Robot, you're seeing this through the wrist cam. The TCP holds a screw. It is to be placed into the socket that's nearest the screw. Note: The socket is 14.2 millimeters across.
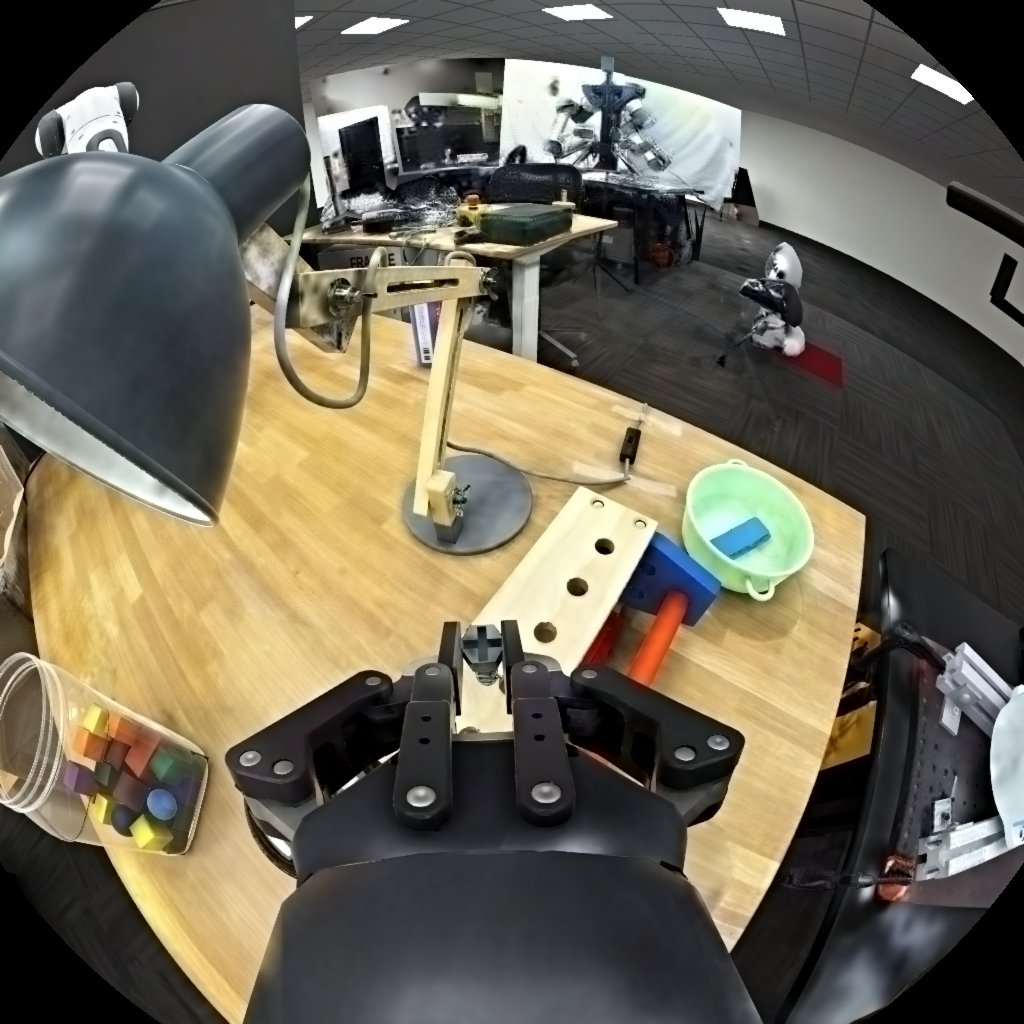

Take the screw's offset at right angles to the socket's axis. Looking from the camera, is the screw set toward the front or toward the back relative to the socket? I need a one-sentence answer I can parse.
It is set toward the front.
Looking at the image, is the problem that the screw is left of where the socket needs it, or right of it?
It's left of it.
